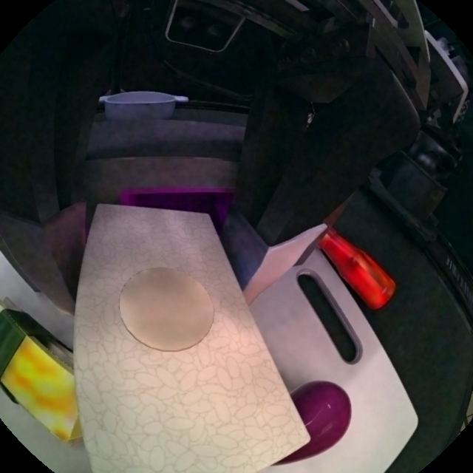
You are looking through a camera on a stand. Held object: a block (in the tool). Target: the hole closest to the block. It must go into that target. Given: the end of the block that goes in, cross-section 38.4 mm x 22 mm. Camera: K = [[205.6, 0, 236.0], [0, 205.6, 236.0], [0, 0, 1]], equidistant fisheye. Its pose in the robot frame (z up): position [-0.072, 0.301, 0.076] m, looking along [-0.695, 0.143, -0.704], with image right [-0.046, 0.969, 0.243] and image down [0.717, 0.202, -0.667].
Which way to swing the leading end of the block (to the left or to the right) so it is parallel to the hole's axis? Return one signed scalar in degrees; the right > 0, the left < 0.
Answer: +1
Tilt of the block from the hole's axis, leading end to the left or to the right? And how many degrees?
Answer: Left, 1 degree
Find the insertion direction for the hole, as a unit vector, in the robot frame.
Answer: [-0.93, -0.36, 0.00]
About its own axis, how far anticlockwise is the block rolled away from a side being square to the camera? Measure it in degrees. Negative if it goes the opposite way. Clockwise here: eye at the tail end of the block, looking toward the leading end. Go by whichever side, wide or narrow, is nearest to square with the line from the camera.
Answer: -9
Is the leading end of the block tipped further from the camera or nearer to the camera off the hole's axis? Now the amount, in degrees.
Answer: Further, 6 degrees
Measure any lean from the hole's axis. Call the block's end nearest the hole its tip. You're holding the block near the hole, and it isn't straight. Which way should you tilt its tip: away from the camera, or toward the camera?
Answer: toward
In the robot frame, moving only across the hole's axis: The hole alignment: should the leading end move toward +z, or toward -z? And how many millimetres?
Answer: -z, 2.6 mm
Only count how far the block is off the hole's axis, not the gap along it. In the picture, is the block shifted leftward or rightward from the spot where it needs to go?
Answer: It's shifted leftward.
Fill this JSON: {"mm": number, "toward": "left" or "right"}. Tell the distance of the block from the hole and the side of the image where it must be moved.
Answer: {"mm": 12.8, "toward": "right"}
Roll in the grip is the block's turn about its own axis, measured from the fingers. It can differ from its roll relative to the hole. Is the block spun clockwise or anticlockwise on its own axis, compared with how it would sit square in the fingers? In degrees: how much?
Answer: Clockwise, 1 degree
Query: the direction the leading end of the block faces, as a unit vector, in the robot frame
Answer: [-0.92, -0.37, -0.11]
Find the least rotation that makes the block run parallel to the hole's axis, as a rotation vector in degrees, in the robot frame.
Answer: [-2, 6, -1]
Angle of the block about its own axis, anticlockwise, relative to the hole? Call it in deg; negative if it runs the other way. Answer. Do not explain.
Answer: -10
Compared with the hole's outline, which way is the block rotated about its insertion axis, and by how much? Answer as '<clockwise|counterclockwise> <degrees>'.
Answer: clockwise 10
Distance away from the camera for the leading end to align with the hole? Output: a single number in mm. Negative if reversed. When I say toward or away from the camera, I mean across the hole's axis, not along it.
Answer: +3.8
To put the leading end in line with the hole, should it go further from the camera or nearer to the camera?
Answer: Further
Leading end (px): (151, 232)
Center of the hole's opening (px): (183, 218)
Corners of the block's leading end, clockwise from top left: (97, 201), (209, 212), (194, 255), (99, 252)
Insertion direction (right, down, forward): [-0.30, -0.74, 0.60]
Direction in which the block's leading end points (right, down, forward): [-0.34, -0.66, 0.67]
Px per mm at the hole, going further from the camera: 1.8
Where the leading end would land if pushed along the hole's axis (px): (150, 214)
